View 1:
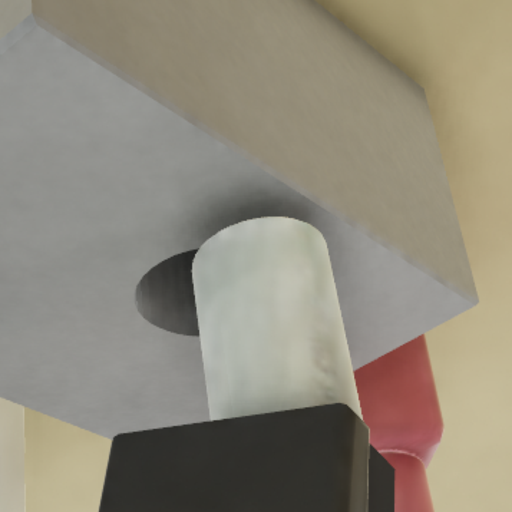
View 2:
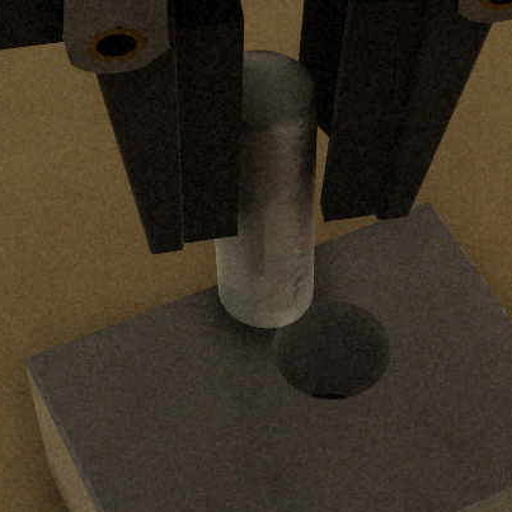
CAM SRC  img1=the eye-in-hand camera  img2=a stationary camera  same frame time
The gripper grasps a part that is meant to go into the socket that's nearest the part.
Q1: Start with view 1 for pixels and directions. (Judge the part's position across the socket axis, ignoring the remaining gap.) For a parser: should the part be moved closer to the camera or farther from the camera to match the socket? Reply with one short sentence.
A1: It should be moved farther from the camera.
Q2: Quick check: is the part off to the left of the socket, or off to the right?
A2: It's off to the right.
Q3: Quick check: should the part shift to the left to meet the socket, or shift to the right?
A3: It should shift to the left.
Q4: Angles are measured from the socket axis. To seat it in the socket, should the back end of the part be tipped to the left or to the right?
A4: left
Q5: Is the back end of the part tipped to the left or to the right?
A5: right
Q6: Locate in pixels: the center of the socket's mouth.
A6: (212, 293)
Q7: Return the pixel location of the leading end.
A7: (257, 249)
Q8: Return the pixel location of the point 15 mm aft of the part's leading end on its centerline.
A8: (278, 365)
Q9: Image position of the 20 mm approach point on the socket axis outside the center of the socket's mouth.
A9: (230, 444)
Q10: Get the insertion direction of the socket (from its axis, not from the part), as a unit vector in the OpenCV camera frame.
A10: [-0.12, -0.82, 0.56]
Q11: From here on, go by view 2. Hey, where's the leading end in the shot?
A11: (265, 295)
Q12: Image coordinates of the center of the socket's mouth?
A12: (331, 348)
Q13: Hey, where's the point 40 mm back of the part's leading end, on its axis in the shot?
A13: (267, 121)
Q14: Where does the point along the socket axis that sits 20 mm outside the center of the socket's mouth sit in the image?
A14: (337, 274)
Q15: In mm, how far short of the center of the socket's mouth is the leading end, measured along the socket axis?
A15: 3.0 mm
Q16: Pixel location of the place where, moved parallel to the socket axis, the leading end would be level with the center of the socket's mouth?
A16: (265, 305)
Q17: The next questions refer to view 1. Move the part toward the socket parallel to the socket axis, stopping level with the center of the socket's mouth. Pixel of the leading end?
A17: (254, 227)
